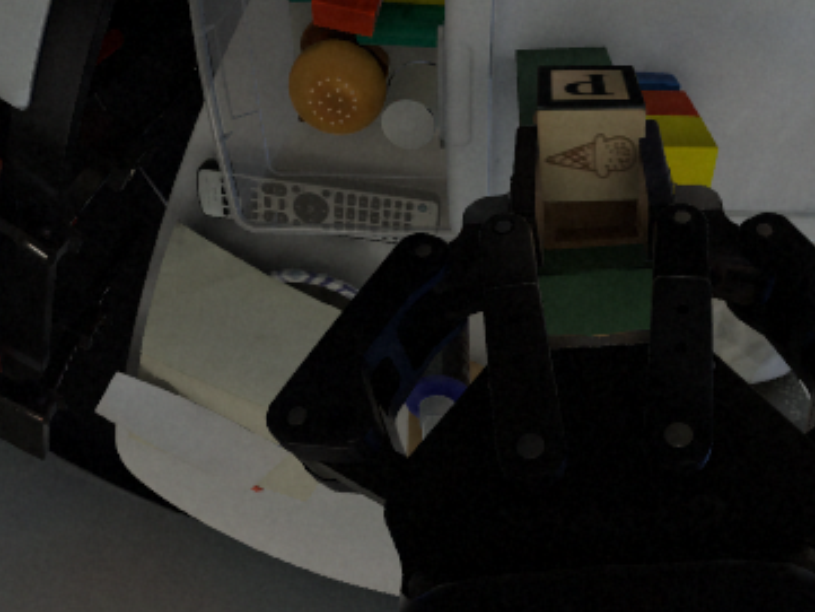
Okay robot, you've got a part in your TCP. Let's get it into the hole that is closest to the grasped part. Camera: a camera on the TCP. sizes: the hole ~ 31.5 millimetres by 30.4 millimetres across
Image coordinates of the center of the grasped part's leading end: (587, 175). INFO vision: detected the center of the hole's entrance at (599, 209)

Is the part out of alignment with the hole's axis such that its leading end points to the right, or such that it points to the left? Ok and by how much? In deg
0 degrees
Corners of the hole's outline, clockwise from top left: (547, 186), (639, 181), (657, 235), (554, 242)
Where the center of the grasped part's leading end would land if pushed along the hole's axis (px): (587, 209)
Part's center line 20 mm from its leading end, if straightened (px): (588, 118)

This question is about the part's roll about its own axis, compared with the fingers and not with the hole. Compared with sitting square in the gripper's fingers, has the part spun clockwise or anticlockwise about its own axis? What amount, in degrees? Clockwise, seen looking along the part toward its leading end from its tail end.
2 degrees anticlockwise

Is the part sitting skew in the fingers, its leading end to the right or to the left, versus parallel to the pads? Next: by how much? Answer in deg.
3 degrees left
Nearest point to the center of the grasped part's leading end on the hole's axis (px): (600, 175)

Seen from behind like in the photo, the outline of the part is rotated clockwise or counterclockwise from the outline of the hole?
clockwise
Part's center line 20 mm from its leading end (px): (588, 118)
